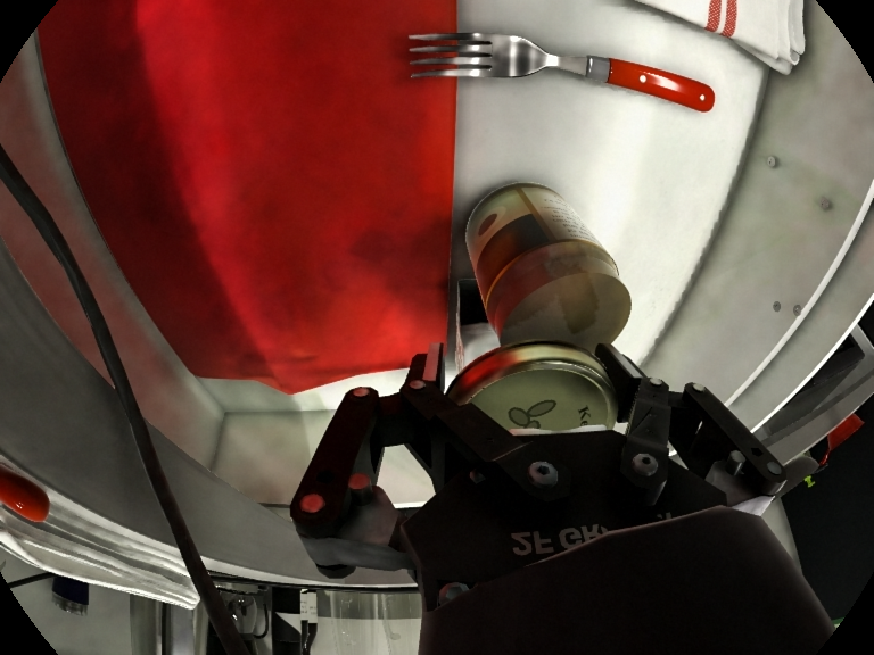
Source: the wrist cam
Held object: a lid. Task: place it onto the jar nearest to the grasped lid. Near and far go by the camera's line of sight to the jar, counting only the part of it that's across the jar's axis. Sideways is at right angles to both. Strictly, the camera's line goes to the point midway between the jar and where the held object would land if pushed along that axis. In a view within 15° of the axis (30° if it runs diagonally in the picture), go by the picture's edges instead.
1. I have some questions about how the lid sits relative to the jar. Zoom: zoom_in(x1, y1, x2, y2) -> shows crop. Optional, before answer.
zoom_in(340, 180, 710, 550)
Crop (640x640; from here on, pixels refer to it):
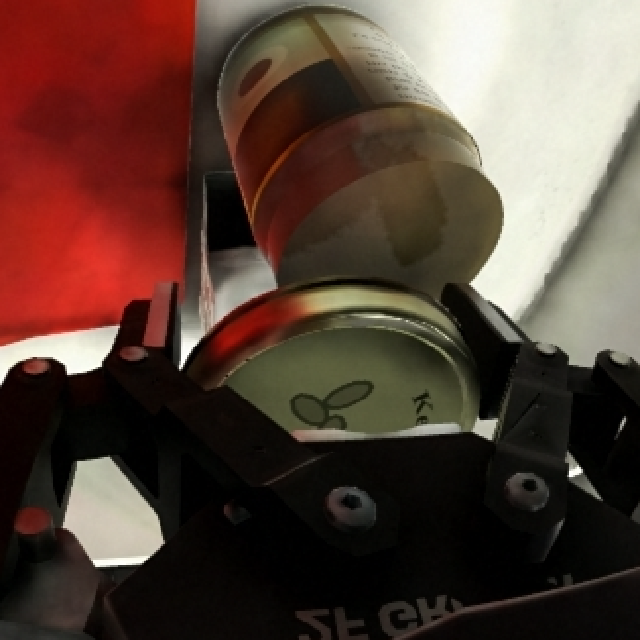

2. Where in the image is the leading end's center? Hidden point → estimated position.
(326, 404)

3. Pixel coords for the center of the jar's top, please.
(395, 258)

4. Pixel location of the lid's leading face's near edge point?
(272, 288)

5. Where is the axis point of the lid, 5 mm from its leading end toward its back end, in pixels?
(329, 419)

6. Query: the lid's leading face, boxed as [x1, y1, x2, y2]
[173, 274, 469, 497]

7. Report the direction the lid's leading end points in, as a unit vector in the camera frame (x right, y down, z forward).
[0.04, -0.49, 0.87]

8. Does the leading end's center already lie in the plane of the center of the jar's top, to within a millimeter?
no

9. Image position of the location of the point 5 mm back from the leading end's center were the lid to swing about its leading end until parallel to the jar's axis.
(331, 422)

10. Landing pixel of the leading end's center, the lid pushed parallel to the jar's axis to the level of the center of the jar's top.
(296, 299)

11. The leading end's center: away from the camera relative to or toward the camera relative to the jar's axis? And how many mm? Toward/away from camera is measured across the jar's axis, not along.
1.2 mm away

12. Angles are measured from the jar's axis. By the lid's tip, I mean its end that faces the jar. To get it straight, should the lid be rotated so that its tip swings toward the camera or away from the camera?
Toward the camera

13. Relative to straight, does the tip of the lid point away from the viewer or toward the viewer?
away
